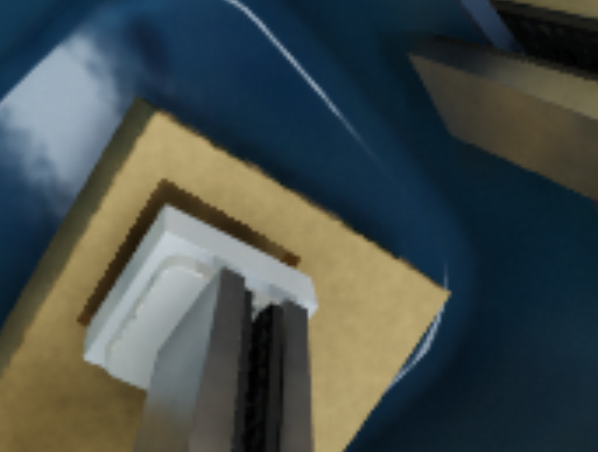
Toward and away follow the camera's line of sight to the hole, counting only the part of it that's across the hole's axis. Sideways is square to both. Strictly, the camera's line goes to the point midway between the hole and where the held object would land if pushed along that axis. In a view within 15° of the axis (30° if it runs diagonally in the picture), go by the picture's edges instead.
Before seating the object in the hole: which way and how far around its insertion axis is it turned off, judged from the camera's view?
counterclockwise 3.1°
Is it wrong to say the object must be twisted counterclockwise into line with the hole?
Yes
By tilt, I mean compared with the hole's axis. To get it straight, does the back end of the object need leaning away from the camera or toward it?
Toward the camera
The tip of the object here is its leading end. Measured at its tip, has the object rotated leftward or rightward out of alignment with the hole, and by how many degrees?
Rightward, 14.4°
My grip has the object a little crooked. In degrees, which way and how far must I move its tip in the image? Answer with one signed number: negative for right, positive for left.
14.4°
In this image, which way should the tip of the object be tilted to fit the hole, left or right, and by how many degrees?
Left, 14.4 degrees
